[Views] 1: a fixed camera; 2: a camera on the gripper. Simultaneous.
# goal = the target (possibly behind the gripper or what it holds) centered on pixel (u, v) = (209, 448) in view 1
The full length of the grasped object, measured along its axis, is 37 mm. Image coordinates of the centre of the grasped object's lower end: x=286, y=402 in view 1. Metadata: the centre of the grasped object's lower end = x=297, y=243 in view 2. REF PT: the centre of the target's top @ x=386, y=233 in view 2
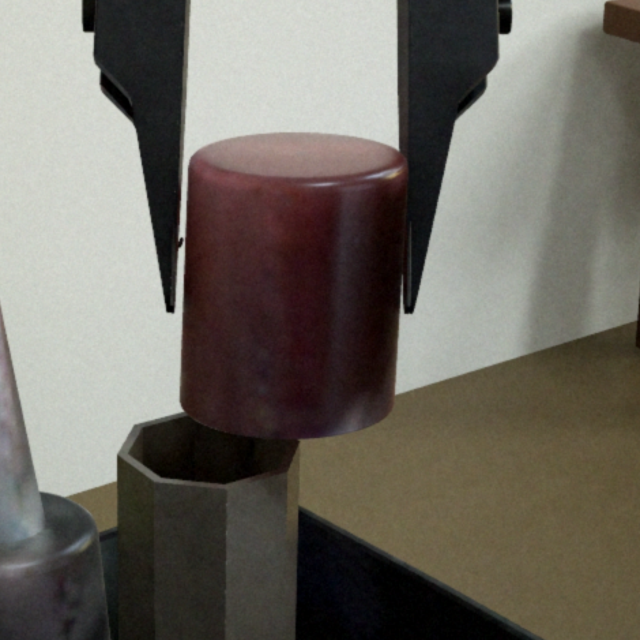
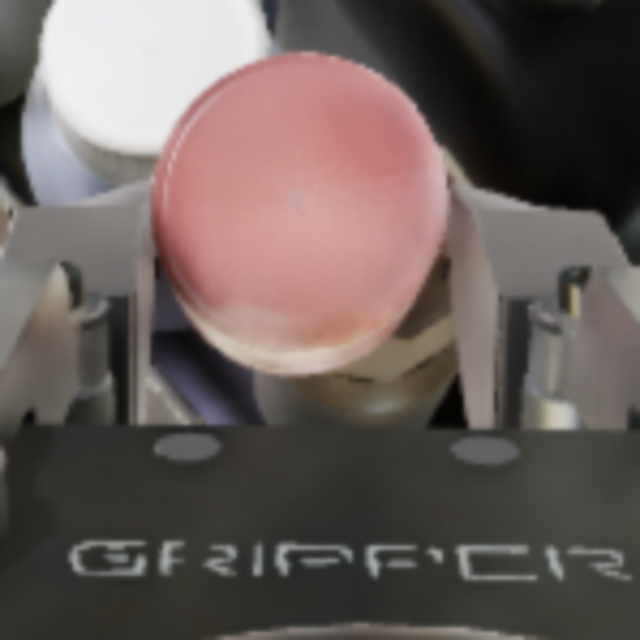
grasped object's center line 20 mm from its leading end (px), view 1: x=289, y=269
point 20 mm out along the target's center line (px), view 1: x=210, y=319
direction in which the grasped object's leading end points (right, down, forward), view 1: [-0.01, 0.96, 0.27]
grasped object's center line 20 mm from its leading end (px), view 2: x=302, y=219
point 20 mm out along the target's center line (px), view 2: x=398, y=193
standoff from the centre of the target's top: 0.006 m
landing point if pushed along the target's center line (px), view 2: x=295, y=254
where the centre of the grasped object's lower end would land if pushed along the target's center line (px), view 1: x=286, y=441
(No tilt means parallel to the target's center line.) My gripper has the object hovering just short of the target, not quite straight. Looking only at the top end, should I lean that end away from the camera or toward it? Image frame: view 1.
Toward the camera.
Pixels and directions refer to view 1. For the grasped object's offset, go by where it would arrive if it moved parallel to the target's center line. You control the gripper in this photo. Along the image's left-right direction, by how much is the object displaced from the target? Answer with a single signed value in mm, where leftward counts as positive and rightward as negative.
-11 mm
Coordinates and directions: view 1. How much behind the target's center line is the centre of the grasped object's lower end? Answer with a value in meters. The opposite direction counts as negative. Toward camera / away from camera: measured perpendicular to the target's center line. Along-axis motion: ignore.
0.003
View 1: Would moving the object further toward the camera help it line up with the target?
Yes
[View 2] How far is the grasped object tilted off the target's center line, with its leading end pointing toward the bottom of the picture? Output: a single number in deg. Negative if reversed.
-5
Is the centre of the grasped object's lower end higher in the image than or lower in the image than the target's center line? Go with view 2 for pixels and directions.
lower
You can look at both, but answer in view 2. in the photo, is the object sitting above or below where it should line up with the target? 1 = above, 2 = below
2
